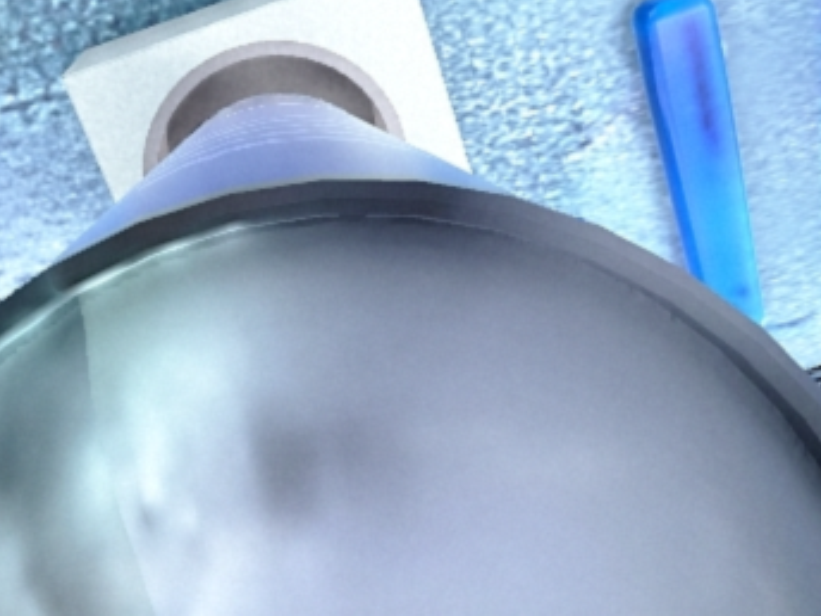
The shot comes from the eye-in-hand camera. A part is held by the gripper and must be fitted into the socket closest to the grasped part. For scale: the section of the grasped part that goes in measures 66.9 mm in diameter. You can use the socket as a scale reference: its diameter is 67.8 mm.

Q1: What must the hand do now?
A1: Swing the part's rear end 15° away from the viewer, pivoting on its leading end. Shift the part 8.3 mm toward the viewer. Then slide it straight in.
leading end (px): (281, 216)
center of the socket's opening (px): (276, 169)
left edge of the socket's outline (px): (158, 185)
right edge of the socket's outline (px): (393, 154)
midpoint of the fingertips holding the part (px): (292, 314)
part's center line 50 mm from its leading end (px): (288, 264)
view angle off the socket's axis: 23°
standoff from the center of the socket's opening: 12.8 mm
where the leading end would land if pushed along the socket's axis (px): (278, 196)
